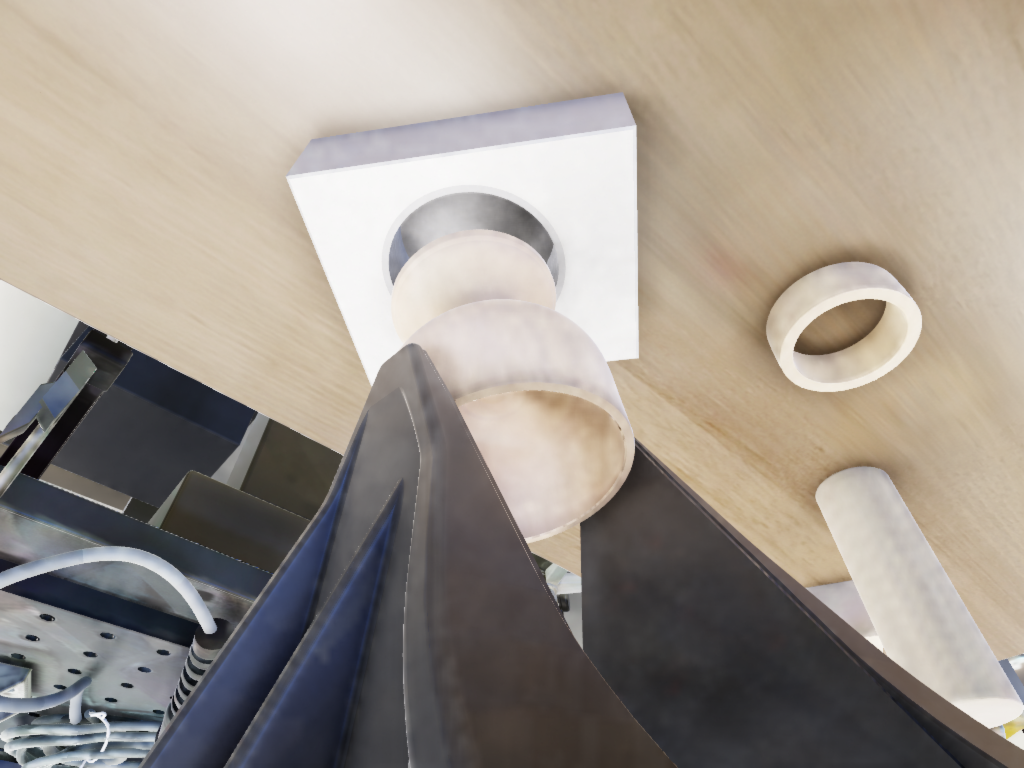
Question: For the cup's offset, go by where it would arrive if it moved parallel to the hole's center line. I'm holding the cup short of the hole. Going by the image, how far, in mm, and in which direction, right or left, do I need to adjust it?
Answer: 0.8 mm, left

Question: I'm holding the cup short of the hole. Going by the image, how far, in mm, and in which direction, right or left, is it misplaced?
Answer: 0.8 mm, right

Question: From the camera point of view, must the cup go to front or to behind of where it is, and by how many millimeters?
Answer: To front, 2.5 mm

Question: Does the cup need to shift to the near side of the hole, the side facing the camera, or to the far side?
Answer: near

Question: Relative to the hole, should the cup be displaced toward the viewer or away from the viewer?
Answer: Toward the viewer

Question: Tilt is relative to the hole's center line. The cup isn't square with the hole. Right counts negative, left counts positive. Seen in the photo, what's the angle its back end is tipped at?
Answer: -11°

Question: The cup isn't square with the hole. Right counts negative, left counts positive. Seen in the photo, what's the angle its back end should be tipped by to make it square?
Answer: 11°
